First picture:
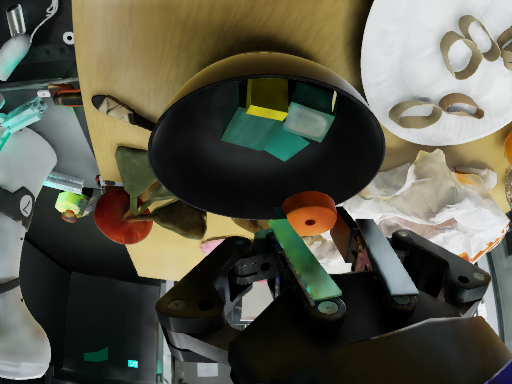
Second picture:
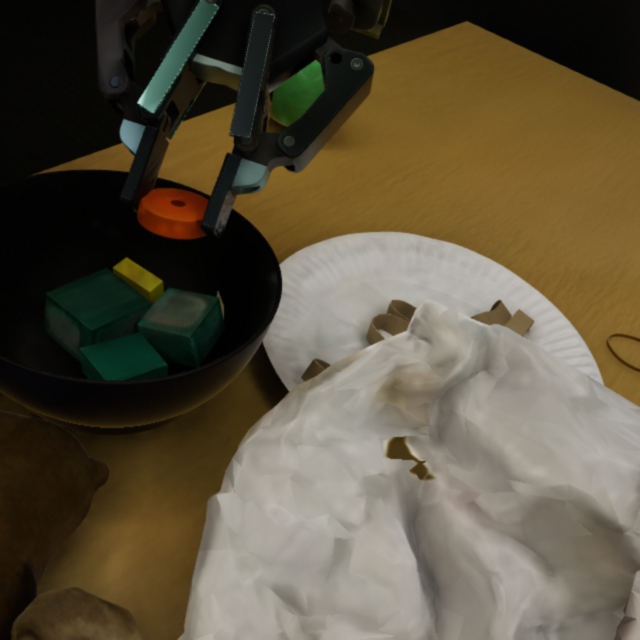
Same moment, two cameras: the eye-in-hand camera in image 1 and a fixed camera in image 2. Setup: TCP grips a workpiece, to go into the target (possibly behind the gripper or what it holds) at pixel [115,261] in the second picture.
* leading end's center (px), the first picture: (308, 207)
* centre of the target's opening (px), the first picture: (266, 173)
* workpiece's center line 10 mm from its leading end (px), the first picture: (309, 221)
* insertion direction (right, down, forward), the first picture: [-0.02, -0.87, 0.48]
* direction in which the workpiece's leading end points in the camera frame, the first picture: [0.03, -0.79, 0.62]
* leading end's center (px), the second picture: (174, 222)
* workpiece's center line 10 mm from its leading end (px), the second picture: (177, 204)
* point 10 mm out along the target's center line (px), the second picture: (117, 245)
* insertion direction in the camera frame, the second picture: [-0.24, 0.74, 0.63]
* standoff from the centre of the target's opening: 30.9 mm
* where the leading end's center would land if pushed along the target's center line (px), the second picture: (167, 272)
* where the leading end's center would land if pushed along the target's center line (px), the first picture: (303, 168)
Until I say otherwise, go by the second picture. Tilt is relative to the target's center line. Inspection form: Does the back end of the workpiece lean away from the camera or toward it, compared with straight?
The back end leans 10° away from the camera.
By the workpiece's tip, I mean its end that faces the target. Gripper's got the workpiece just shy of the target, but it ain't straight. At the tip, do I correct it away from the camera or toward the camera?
Away
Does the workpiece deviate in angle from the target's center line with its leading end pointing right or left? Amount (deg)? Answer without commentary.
left, 1°
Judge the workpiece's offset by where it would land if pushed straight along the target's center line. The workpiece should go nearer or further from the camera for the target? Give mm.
Further, 3.9 mm.
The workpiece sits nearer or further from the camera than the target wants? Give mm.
Nearer, 3.9 mm.
